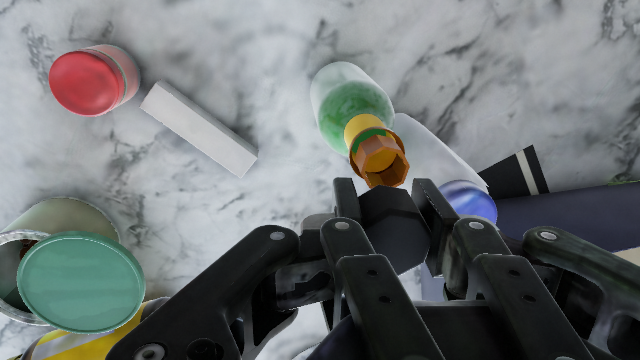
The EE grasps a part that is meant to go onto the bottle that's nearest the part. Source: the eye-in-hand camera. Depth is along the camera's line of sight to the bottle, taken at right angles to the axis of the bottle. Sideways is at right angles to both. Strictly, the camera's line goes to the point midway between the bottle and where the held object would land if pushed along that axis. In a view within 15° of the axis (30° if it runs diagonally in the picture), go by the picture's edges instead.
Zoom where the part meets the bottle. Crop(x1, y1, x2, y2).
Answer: crop(300, 110, 460, 270)
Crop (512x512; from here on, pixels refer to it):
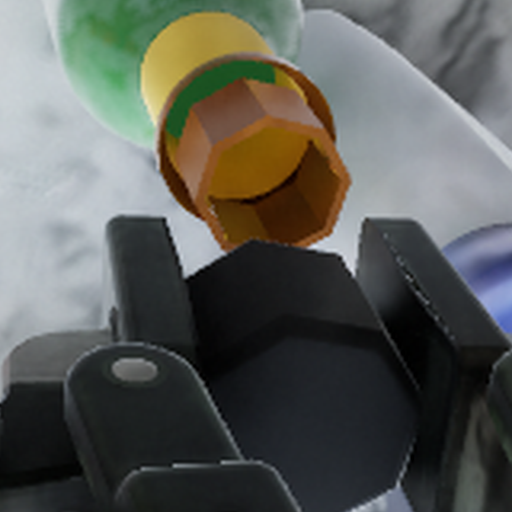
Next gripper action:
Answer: Move the part 9 mm to the right and 1 mm nearer to the camera. Then push it straight on.
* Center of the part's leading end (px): (263, 335)
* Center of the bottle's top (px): (273, 191)
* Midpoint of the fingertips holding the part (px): (251, 288)
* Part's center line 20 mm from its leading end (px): (299, 427)
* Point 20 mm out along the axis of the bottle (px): (307, 248)
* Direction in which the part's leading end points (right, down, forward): [-0.06, -0.41, 0.91]
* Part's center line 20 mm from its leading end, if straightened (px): (303, 423)
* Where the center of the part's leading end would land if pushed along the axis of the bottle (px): (216, 230)
